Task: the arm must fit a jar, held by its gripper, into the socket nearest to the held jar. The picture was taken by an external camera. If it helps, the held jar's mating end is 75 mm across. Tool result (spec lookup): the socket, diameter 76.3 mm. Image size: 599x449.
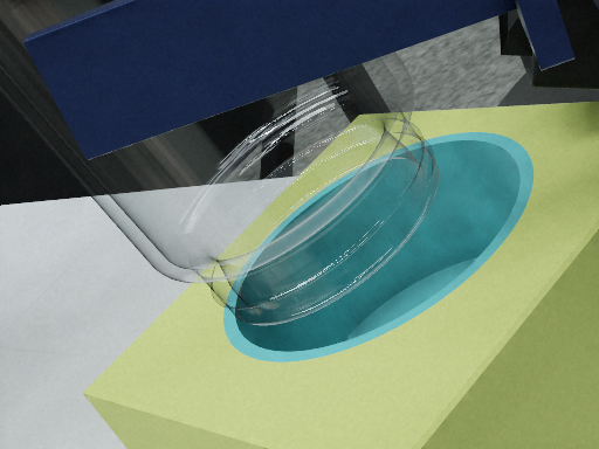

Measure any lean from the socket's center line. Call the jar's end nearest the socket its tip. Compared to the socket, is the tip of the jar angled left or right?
Right.
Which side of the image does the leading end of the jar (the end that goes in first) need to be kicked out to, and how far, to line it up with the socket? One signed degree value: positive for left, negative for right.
5°
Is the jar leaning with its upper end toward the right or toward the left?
Its upper end is leaning toward the left.
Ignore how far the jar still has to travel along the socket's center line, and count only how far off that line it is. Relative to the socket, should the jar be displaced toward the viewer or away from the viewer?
Toward the viewer
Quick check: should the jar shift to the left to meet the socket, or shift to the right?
It should shift to the right.
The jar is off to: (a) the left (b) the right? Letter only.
a
